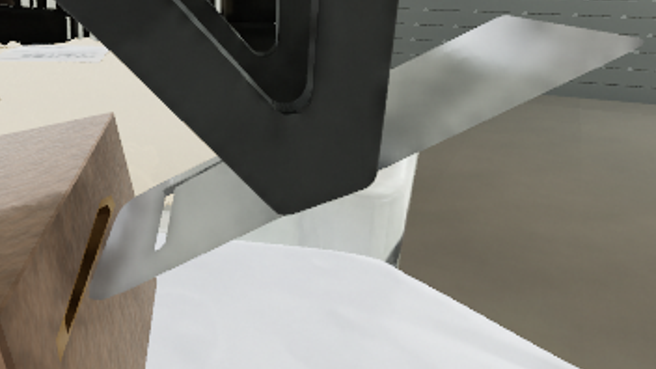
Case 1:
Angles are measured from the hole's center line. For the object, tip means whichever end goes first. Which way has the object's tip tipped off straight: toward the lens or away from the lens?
Away from the lens, by 7°.
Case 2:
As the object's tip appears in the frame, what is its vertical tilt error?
Tip tilted down
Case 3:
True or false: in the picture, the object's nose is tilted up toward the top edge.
False
